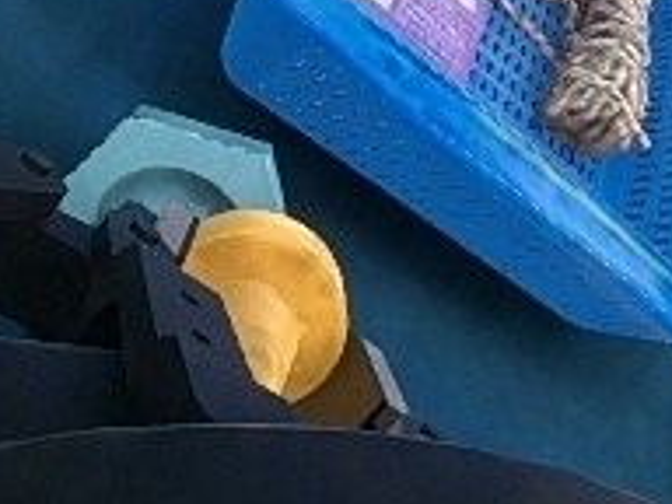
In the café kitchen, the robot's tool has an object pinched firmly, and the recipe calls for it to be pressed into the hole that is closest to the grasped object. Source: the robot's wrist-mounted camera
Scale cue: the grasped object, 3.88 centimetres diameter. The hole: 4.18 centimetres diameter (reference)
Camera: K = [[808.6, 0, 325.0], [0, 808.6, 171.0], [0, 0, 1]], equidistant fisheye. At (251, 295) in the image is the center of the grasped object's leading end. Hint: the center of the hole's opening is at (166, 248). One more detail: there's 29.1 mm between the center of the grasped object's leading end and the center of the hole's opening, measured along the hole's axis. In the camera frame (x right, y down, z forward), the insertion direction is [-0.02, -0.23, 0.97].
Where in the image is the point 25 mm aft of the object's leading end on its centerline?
(244, 343)
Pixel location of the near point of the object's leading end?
(281, 212)
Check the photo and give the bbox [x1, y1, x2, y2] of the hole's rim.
[85, 166, 249, 324]
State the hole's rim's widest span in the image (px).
167 px
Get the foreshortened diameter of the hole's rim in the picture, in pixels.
155 px
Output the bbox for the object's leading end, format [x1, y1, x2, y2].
[161, 207, 342, 376]
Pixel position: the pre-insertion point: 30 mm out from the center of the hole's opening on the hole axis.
(143, 293)
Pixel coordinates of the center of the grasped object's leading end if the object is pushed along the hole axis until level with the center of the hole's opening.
(259, 250)
